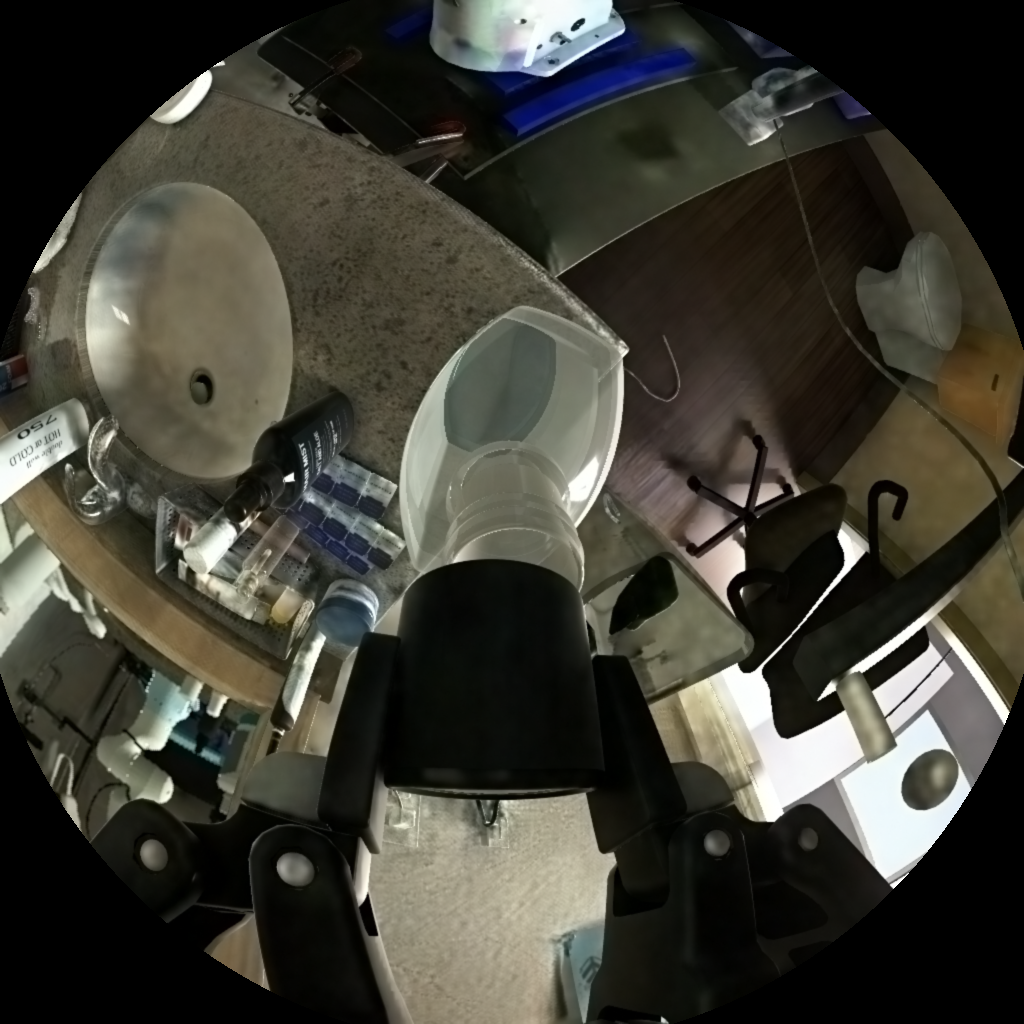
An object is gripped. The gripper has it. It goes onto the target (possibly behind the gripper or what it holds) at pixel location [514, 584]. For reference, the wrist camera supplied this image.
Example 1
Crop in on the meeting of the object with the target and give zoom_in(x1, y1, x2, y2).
zoom_in(210, 390, 680, 860)
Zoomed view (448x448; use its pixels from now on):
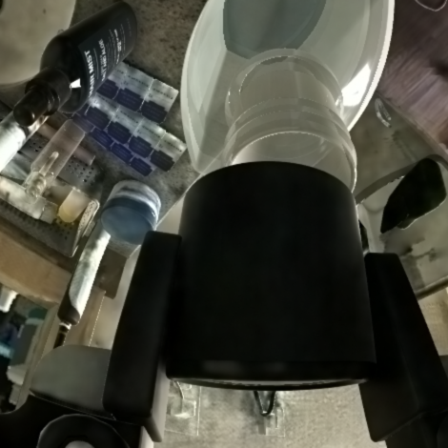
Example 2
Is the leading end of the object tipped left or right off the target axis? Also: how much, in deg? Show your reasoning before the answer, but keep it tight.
Leading end at [269, 213]
30 mm back along its center line: [268, 336]
If it were straight, that would be at [272, 326]
The difference has a component of 5.8 px left
At about 5.21 px/mm, that's 5.8 / 5.21 = 1.1 mm
Its tail end leans asin(1.1 / 30) = 2° that way, so its leading end points right
So: right, 2°
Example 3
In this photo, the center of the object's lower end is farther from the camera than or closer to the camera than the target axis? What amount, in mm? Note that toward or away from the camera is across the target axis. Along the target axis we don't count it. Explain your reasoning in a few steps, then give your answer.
Leading end at [269, 213], target at [290, 185]
Gap along the axis ≈ 7.3 mm
Pushed straight on, it lands at [268, 193]
Its miss has a component of 7.1 px farther from the camera
Scale that way ≈ 2.88 px/mm
Offset = 7.1 / 2.88 = 2.5 mm
So: farther, 2.5 mm
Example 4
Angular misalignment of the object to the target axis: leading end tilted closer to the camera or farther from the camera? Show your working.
Leading end at [269, 213]
30 mm back along its center line: [268, 336]
If it were straight, that would be at [272, 326]
The difference has a component of 13.2 px farther from the camera
At about 2.05 px/mm, that's 13.2 / 2.05 = 6.4 mm
Its tail end leans asin(6.4 / 30) = 12° that way, so its leading end points closer to the camera
So: closer
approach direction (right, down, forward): [-0.05, -0.51, 0.86]
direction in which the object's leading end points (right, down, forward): [-0.02, -0.68, 0.73]
